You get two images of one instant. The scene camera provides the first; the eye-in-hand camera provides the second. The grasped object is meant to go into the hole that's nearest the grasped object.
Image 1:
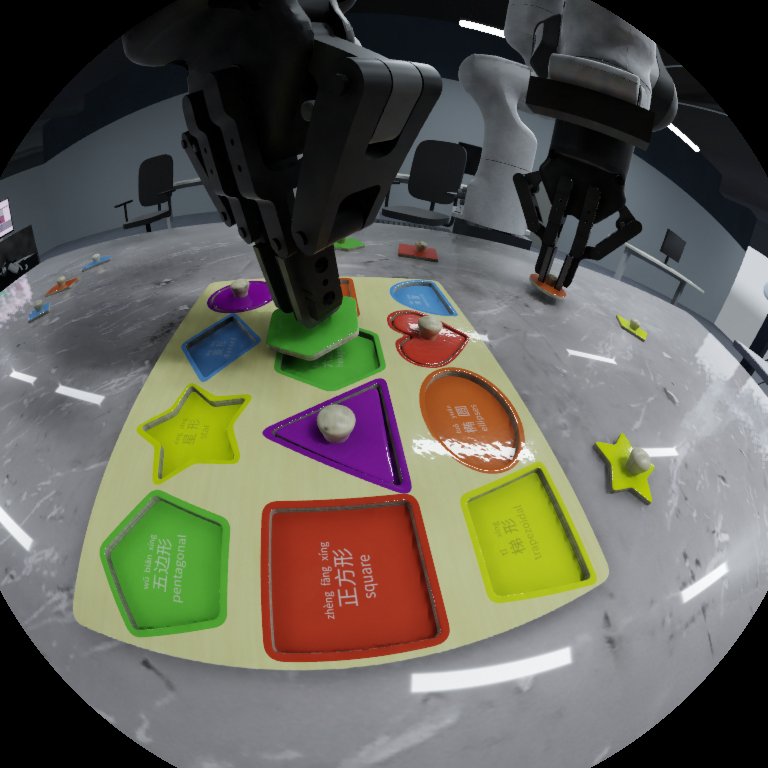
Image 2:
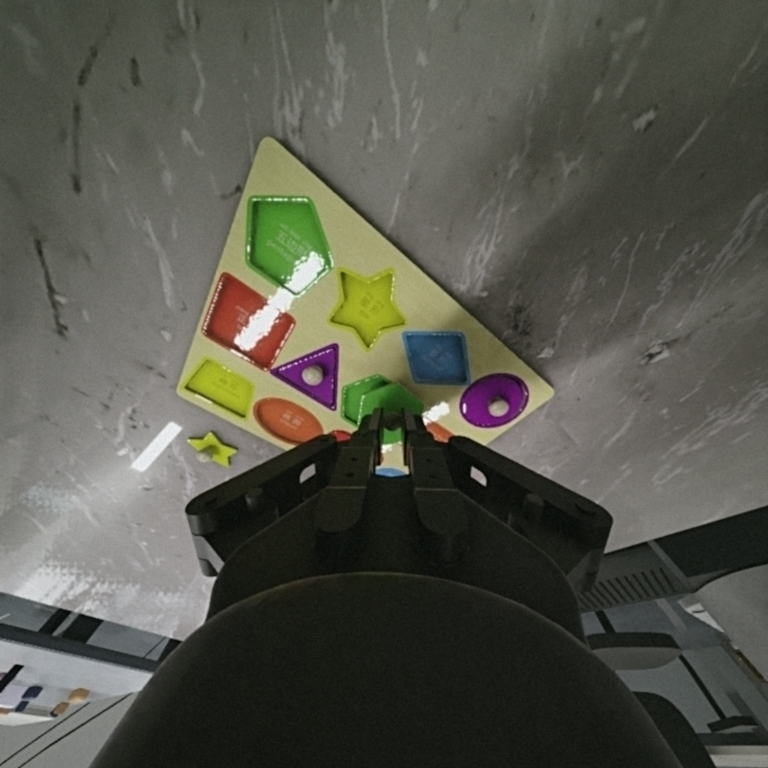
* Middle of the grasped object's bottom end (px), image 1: (313, 324)
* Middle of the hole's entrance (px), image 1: (329, 350)
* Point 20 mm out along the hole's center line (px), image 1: (329, 314)
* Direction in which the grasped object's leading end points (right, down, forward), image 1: [0.05, 0.62, 0.78]
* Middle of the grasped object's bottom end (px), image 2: (390, 414)
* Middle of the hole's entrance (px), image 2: (374, 407)
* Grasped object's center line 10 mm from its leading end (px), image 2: (390, 420)
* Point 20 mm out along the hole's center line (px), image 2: (372, 424)
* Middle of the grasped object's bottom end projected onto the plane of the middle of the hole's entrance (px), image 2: (390, 407)
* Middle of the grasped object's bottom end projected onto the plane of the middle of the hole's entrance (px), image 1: (314, 339)
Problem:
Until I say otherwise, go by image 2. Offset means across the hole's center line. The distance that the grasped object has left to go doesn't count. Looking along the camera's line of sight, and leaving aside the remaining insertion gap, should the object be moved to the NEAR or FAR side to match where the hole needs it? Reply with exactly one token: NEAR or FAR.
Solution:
FAR
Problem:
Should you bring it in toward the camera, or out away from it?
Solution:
Out away from it
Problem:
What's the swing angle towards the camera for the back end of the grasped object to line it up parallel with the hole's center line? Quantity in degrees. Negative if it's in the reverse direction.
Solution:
-13
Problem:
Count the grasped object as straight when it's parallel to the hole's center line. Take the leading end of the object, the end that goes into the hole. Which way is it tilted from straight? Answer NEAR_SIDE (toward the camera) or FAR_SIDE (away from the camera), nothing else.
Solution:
FAR_SIDE
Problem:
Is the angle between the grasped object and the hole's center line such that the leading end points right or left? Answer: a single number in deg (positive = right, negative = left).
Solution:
1
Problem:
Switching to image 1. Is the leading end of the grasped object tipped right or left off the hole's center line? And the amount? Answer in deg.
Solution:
Right, 11°
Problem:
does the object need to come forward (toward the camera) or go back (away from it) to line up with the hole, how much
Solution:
forward, 10 mm
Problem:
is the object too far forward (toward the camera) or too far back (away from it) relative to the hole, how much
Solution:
too far back, 10 mm
